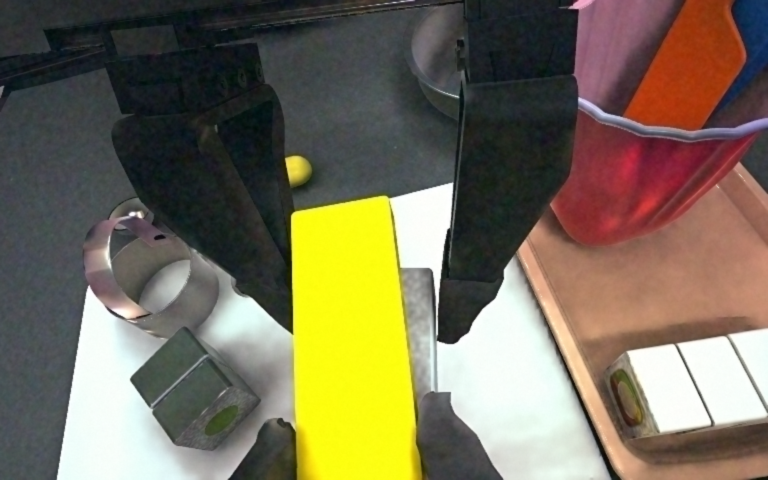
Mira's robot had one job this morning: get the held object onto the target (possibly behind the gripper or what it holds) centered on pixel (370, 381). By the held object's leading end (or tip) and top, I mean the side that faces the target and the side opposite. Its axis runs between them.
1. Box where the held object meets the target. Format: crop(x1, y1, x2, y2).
crop(180, 60, 600, 480)
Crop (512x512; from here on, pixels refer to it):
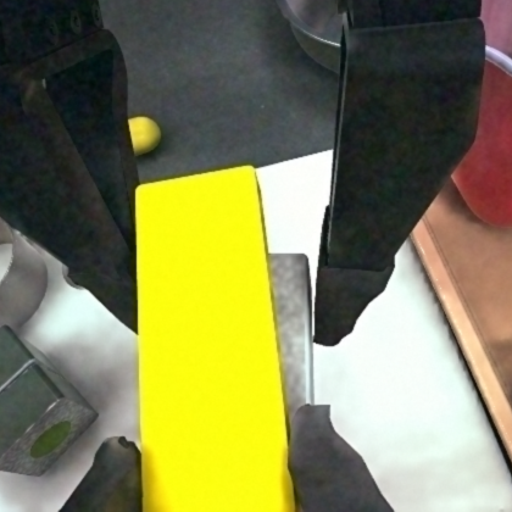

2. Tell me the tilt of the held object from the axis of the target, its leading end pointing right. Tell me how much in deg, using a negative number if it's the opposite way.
1

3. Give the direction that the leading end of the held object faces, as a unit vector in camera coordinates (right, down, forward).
[0.14, 0.41, 0.90]

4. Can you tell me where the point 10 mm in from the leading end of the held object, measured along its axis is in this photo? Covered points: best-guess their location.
(207, 358)

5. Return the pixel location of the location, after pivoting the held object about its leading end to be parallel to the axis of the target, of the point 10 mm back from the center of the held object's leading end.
(208, 353)

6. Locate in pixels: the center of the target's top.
(232, 391)

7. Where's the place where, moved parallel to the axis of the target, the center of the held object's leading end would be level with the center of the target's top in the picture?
(235, 391)

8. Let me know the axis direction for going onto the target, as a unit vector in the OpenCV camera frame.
[0.14, 0.49, 0.86]

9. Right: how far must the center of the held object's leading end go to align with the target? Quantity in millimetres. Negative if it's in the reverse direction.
-1

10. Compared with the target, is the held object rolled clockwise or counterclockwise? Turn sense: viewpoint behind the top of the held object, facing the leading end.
Counterclockwise

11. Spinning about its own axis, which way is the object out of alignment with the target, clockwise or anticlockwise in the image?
It's out anticlockwise.

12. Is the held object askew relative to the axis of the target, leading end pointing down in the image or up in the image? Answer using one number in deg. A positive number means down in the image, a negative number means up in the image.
-6

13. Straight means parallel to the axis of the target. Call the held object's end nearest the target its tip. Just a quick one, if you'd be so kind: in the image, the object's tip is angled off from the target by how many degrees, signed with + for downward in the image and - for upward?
-6°

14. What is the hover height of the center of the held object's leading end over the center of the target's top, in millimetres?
21

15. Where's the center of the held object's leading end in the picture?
(218, 367)
